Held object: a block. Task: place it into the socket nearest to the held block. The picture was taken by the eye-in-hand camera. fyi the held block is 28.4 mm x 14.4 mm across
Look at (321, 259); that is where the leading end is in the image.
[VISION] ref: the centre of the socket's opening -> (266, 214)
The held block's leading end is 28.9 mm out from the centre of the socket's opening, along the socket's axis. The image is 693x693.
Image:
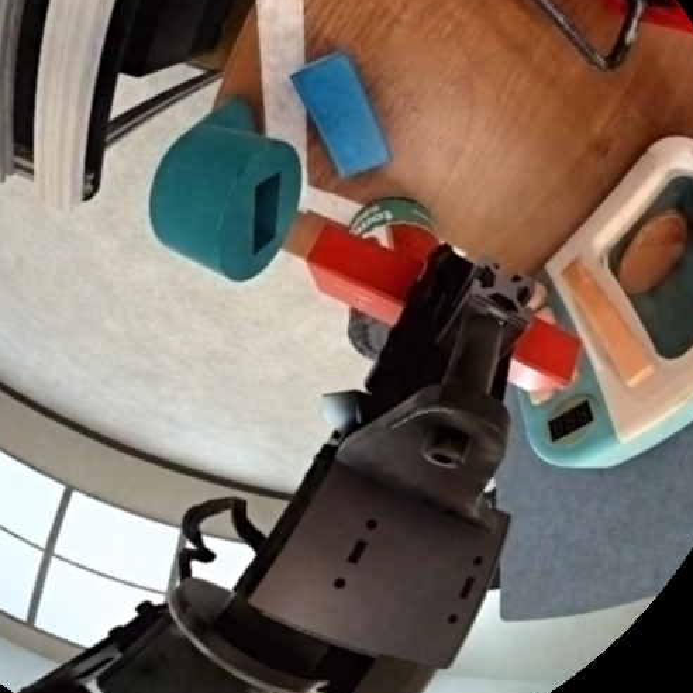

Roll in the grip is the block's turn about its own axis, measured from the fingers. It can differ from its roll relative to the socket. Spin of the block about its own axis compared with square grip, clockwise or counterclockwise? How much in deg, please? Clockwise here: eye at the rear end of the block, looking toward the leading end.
24 degrees counterclockwise

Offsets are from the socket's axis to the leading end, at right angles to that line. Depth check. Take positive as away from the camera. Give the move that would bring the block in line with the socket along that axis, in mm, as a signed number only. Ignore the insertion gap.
+6.4

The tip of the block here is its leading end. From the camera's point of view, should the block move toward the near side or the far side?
Toward the far side.

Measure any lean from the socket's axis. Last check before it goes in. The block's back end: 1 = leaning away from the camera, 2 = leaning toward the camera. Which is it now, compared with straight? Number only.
2

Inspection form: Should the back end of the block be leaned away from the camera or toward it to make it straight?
The back end should be leaned 2° away from the camera.

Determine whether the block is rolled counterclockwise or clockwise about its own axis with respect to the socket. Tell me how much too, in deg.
33 degrees counterclockwise

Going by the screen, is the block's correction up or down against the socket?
The correction is up on the screen.

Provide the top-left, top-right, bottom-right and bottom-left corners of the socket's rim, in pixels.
(255, 185), (281, 171), (275, 237), (252, 256)

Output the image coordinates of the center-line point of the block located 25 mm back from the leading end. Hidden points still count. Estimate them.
(389, 289)

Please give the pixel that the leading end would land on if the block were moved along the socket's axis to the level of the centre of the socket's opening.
(251, 230)

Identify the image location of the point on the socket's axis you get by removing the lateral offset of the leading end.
(334, 240)
